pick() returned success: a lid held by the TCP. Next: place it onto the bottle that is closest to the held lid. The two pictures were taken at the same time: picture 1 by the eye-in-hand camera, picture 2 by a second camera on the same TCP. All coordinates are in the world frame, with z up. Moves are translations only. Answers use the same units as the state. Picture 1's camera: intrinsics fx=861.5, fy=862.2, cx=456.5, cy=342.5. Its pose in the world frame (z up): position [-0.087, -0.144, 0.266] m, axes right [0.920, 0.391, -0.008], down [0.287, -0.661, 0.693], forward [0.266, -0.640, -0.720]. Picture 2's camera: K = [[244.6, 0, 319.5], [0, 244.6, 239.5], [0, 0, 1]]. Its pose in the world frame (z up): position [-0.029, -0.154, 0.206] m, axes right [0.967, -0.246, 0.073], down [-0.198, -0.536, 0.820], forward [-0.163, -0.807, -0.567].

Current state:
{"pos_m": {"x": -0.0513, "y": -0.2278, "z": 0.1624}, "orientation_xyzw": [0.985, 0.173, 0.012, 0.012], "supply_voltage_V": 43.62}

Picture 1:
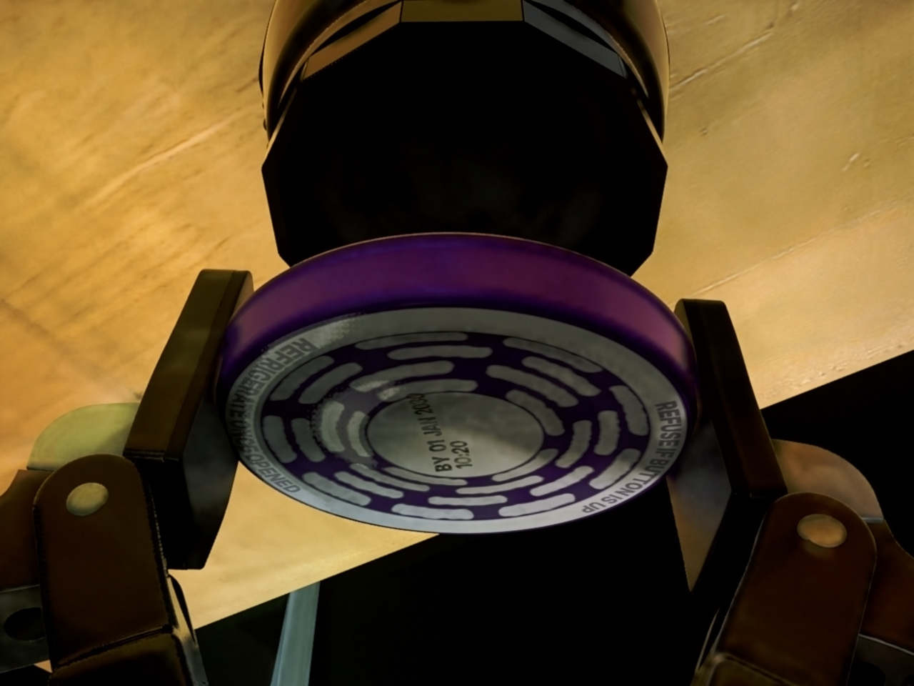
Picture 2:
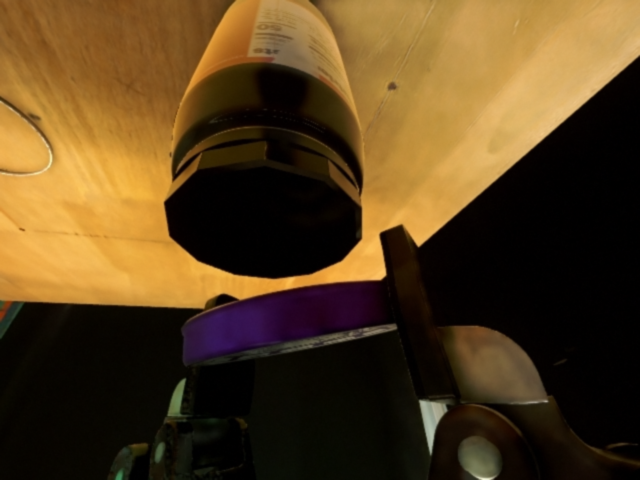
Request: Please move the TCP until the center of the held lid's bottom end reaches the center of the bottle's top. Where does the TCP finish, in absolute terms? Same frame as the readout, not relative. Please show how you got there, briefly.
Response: Now at {"x": -0.0513, "y": -0.2278, "z": 0.1624}
Move by {"x": -0.0052, "y": 0.0149, "z": -0.0207}
x: -0.0513 - 0.0052 = -0.0565
y: -0.2278 + 0.0149 = -0.2129
z: 0.1624 - 0.0207 = 0.1417
=> {"x": -0.0565, "y": -0.2129, "z": 0.1417}
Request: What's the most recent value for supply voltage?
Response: 43.62 V
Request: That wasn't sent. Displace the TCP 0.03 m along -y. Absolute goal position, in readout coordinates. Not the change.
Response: {"x": -0.0513, "y": -0.2578, "z": 0.1624}
